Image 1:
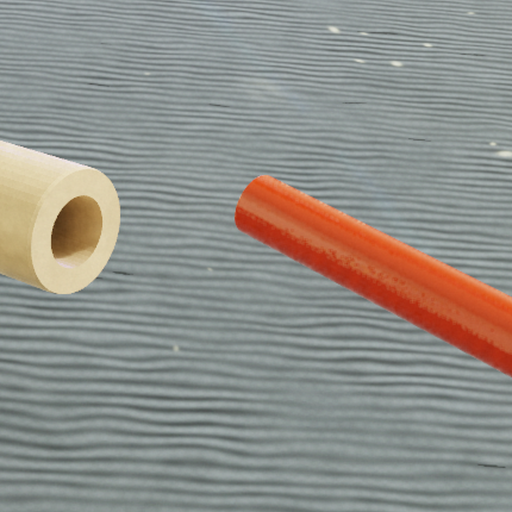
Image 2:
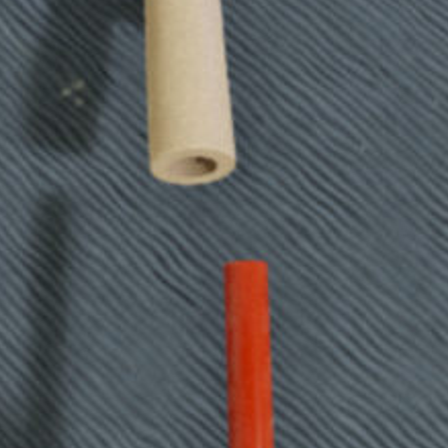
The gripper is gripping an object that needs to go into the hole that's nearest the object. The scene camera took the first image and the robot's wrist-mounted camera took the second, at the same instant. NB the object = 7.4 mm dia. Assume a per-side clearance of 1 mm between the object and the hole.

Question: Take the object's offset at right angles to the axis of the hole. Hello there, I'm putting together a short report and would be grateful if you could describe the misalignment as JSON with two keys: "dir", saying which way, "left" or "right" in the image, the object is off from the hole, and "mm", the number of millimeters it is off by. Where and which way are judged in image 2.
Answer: {"dir": "right", "mm": 8}
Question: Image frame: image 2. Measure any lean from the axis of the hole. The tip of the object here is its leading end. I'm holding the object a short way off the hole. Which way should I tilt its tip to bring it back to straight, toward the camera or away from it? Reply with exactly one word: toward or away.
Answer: away
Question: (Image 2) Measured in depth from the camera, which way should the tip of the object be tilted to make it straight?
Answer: Away from the camera
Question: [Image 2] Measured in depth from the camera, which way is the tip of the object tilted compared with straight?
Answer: Toward the camera
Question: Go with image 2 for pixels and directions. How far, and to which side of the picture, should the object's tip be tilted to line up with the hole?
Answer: 3.6° to the left
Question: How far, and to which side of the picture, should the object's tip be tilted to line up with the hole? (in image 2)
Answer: 3.6° to the left
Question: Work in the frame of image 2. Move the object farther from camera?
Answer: Yes
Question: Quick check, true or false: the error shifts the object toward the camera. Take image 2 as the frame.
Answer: True
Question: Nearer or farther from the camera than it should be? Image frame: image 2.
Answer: nearer
